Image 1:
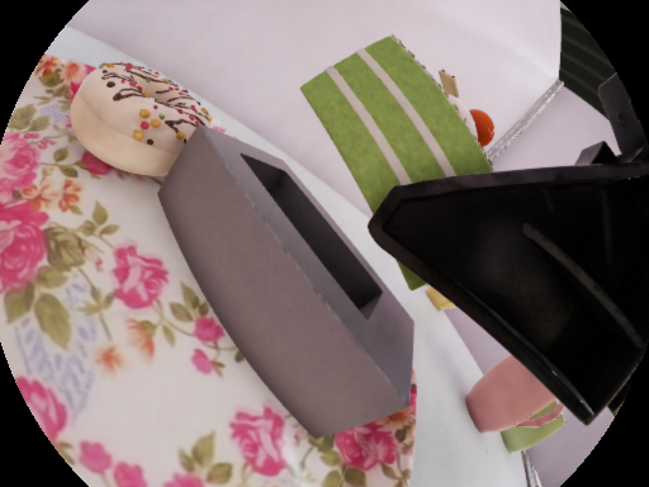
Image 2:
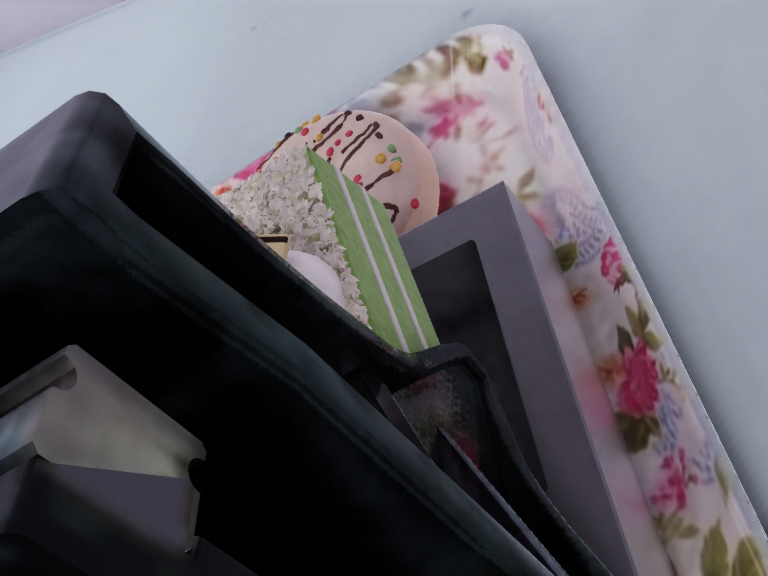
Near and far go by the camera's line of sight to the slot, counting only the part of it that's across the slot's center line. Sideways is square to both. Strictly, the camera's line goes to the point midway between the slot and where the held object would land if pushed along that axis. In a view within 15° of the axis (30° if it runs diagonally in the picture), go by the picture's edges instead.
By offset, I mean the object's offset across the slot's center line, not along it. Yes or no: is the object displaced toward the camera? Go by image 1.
Yes

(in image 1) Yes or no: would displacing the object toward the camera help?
No

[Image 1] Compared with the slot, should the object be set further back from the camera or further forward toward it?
Further back

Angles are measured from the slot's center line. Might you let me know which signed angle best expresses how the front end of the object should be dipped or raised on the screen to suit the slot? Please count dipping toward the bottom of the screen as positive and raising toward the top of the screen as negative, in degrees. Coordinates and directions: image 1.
+13.1°
